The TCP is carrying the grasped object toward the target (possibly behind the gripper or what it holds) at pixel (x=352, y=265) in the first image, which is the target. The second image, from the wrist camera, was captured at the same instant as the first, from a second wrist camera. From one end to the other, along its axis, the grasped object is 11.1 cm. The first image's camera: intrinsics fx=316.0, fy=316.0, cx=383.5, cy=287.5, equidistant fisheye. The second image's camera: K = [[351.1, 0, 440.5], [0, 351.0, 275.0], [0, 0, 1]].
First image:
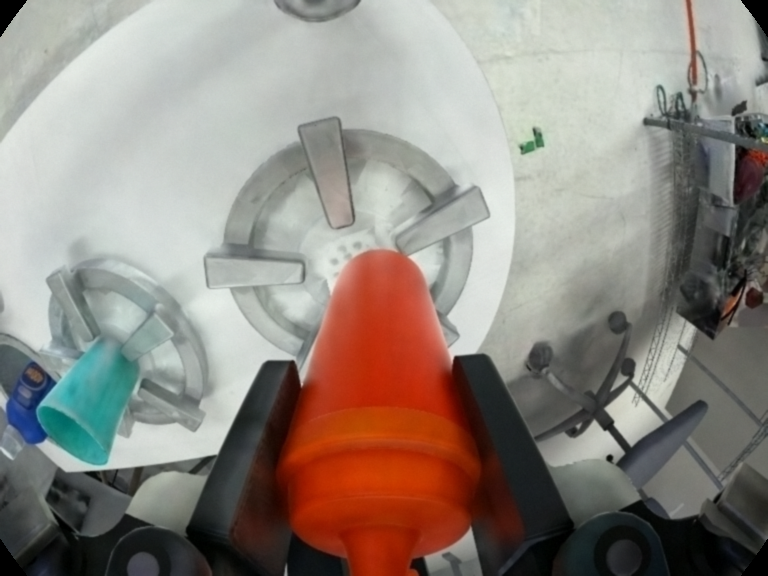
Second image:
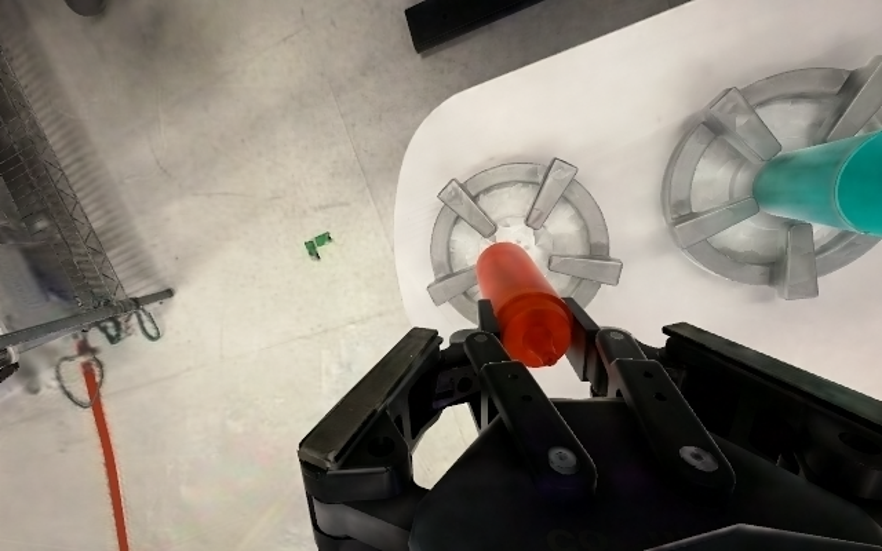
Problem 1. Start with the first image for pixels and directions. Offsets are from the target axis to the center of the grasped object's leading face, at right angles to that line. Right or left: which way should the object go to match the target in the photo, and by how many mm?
Left, 8.3 mm
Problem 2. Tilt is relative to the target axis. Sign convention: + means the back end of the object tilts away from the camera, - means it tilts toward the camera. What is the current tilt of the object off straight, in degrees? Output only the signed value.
-6
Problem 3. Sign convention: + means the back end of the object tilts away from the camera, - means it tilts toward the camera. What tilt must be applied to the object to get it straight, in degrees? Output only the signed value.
+6
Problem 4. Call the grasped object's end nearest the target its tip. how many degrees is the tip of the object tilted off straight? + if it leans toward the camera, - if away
-6°
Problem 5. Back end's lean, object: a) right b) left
b
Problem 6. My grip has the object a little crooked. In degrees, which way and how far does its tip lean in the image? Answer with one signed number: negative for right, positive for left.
-9°
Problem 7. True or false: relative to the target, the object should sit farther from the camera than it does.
True
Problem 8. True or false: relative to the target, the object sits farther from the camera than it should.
False
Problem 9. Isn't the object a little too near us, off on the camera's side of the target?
Yes
